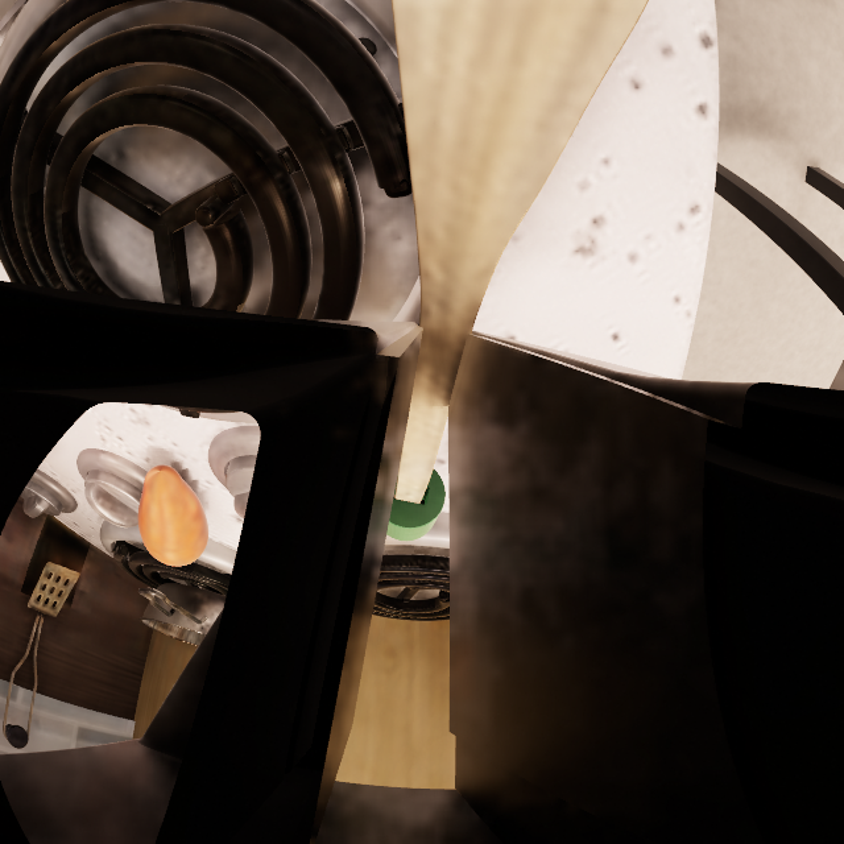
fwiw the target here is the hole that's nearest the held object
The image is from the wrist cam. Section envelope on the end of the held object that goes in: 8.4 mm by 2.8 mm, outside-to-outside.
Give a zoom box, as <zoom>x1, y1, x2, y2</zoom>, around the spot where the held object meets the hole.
<zoom>350, 430, 490, 570</zoom>
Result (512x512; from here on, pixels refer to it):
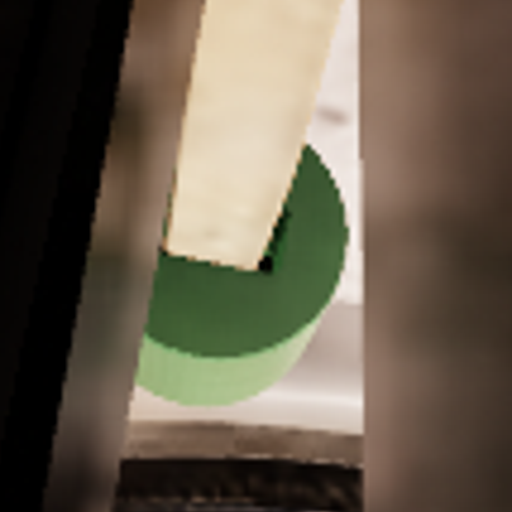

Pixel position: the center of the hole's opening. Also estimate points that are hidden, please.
(218, 230)

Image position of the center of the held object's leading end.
(213, 246)

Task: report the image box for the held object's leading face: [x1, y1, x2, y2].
[162, 221, 263, 271]

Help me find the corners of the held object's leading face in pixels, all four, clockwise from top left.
(169, 221), (263, 241), (257, 271), (162, 251)

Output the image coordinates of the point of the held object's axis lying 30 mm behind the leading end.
(258, 28)

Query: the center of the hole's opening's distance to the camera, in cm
12.9 cm

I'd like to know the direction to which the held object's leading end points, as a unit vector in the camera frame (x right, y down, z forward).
[-0.12, 0.60, 0.79]

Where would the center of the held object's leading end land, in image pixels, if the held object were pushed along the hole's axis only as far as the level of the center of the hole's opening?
(210, 259)

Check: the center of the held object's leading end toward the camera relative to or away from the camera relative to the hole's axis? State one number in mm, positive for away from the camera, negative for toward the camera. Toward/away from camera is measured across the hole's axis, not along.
-2.6

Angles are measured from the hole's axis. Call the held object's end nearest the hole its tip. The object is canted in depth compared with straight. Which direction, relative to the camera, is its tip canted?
Toward the camera

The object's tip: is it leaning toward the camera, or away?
toward

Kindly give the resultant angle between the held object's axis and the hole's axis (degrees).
12°
